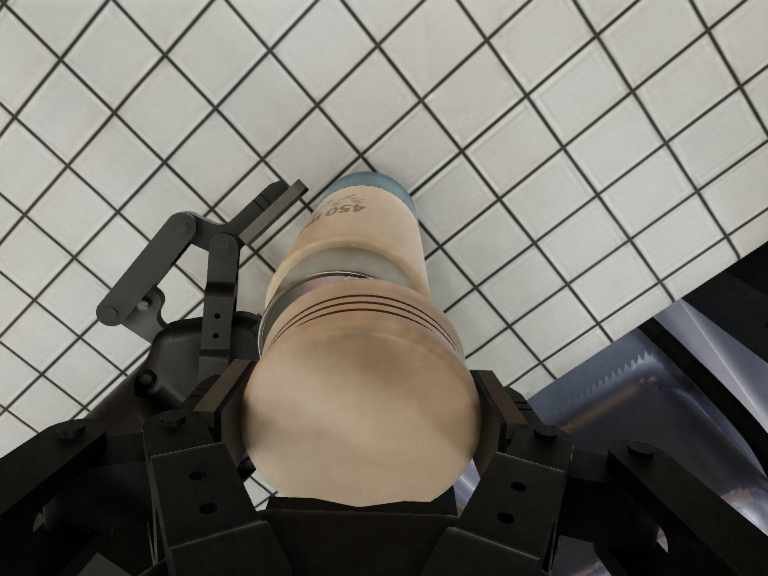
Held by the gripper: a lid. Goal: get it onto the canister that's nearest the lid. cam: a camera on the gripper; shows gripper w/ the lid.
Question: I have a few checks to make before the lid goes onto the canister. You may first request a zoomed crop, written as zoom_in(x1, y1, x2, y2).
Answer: zoom_in(220, 160, 570, 510)
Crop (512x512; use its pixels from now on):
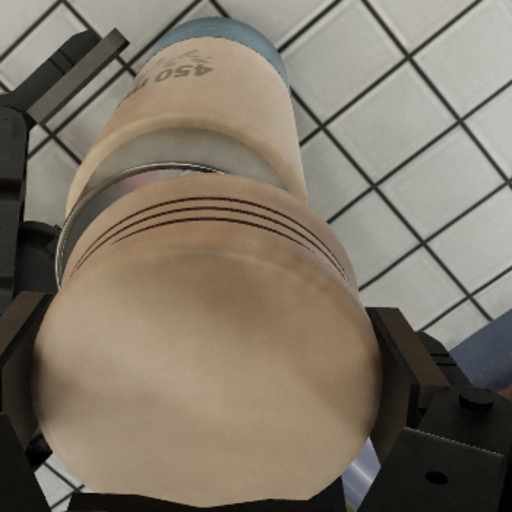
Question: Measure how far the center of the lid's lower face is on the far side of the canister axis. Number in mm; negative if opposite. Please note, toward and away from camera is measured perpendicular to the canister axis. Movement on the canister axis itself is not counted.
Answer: 1.8
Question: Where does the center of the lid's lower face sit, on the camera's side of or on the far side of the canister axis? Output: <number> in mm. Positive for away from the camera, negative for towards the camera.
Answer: 1.8
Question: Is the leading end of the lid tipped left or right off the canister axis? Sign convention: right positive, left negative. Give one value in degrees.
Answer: -2
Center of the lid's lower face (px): (210, 309)
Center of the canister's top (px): (178, 278)
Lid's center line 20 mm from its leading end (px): (208, 365)
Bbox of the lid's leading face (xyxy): [62, 172, 358, 426]
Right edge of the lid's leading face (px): (354, 327)
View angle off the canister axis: 30°
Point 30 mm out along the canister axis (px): (162, 356)
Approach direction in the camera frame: [0.02, -0.38, 0.92]
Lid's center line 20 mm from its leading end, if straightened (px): (204, 364)
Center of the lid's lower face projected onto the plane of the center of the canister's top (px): (212, 290)
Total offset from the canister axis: 8.4 mm
